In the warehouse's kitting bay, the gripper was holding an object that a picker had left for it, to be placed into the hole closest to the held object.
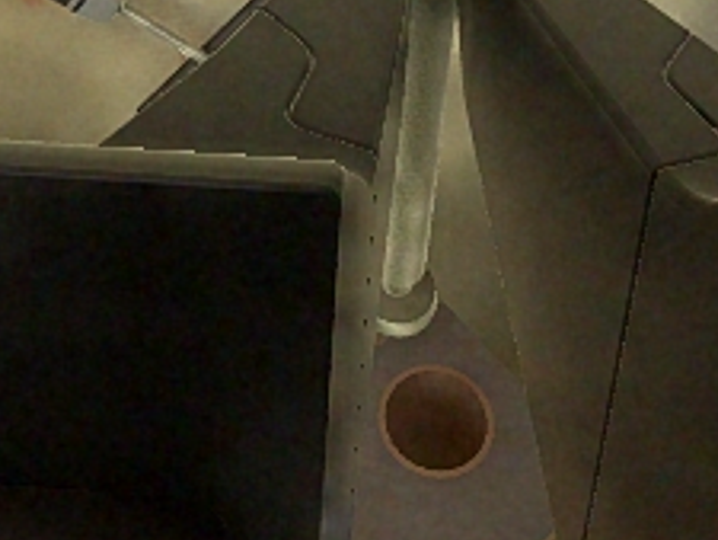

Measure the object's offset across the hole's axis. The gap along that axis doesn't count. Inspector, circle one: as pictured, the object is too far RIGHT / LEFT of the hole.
Left
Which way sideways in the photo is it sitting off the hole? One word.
left
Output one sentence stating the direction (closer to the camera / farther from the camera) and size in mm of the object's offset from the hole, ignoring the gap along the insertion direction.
The object is 1 mm closer to the camera.
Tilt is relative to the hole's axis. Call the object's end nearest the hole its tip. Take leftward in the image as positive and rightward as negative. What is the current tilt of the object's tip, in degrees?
5°
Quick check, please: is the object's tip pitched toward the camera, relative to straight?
No
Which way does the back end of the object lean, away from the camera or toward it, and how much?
Toward the camera, 7 degrees.
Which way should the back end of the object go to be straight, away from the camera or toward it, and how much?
Away from the camera, 7 degrees.
